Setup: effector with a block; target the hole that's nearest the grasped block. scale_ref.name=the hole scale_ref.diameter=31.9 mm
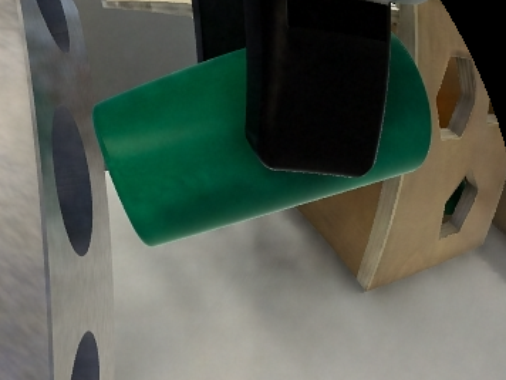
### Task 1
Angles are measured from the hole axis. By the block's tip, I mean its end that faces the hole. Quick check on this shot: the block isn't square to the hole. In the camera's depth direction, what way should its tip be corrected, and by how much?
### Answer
Toward the camera, 4°
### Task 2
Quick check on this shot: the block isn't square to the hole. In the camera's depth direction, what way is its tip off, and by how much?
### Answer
Away from the camera, 4°
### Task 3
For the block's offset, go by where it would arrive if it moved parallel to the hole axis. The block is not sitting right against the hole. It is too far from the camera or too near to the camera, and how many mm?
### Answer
Too near to the camera, by 2.3 mm.
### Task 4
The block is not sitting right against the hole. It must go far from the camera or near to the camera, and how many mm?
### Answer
Far from the camera, by 2.3 mm.
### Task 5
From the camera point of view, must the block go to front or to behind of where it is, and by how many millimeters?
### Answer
To behind, 2.3 mm
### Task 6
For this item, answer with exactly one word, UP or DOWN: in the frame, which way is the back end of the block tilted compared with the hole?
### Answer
UP
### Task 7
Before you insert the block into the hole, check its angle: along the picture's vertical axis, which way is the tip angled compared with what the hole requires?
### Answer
Down
